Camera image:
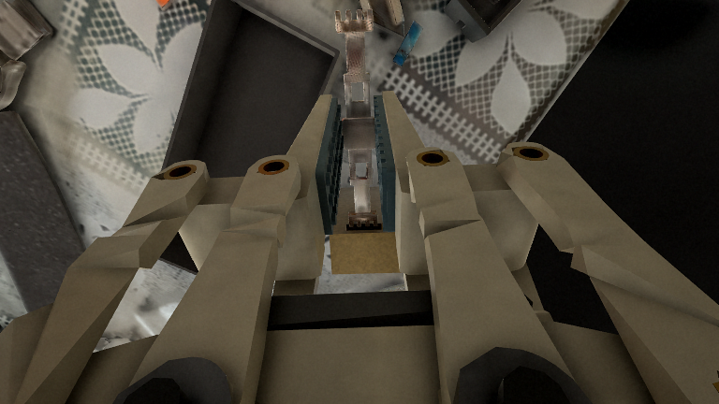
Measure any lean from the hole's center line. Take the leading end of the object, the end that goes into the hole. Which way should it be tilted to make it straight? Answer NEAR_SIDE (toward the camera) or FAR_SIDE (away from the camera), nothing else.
NEAR_SIDE
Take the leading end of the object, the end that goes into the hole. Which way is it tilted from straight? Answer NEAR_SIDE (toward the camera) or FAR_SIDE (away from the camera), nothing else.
FAR_SIDE
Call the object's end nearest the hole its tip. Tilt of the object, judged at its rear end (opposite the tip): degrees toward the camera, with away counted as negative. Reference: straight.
7°
